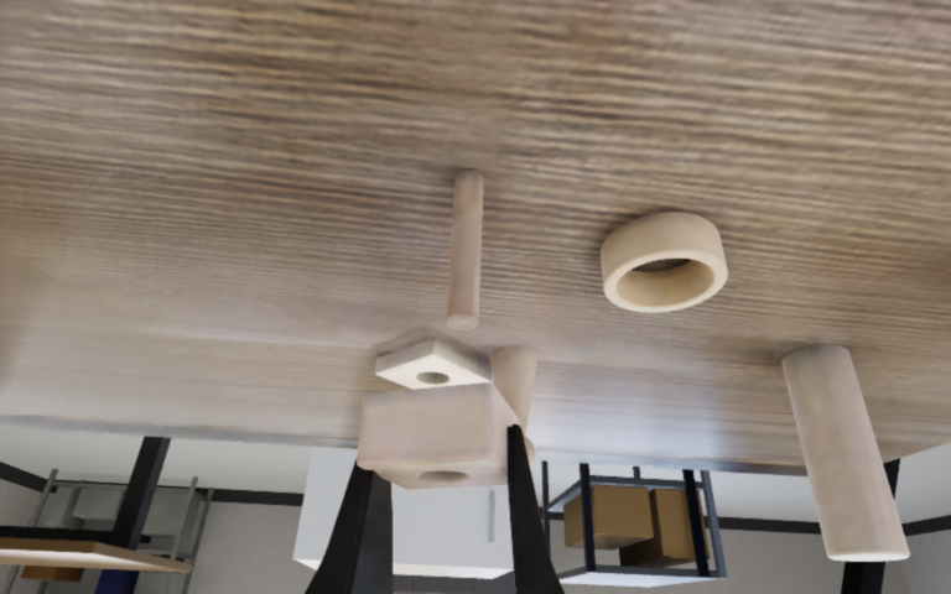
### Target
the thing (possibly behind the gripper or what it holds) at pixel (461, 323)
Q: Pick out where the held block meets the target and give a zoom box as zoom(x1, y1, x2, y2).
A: zoom(300, 220, 570, 490)
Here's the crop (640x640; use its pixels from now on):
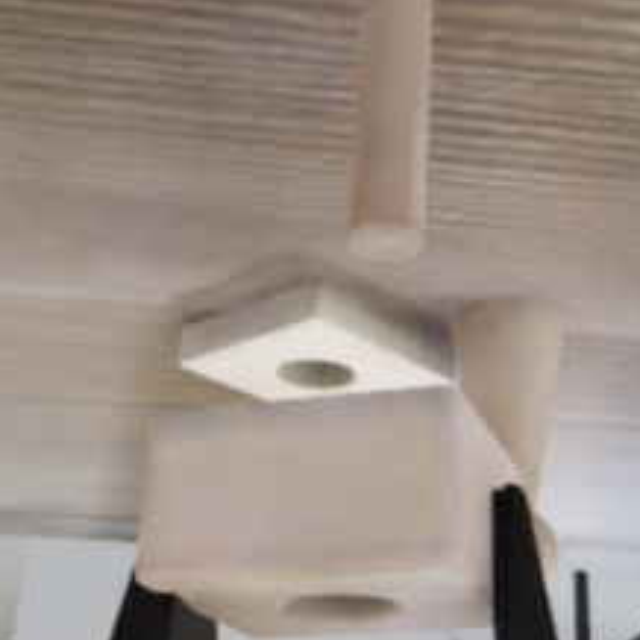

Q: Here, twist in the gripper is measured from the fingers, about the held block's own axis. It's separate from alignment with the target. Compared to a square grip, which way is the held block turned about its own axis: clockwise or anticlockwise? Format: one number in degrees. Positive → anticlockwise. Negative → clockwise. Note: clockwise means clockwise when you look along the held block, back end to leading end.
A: 12

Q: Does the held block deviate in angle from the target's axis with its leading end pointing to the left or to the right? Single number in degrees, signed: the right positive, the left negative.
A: -2

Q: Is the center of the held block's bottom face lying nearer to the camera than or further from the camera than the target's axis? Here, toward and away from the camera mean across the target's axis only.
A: nearer

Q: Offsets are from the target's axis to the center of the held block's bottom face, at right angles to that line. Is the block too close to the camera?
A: Yes.

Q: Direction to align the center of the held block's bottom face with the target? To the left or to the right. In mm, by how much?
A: right, 3 mm

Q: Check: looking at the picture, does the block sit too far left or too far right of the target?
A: Too far left

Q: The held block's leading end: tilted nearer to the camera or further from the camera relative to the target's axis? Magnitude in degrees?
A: nearer, 1 degree
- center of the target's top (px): (384, 245)
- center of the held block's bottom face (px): (346, 444)
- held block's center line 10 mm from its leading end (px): (343, 545)
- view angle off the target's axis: 63 degrees
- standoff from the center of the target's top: 24 mm
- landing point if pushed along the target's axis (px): (360, 231)
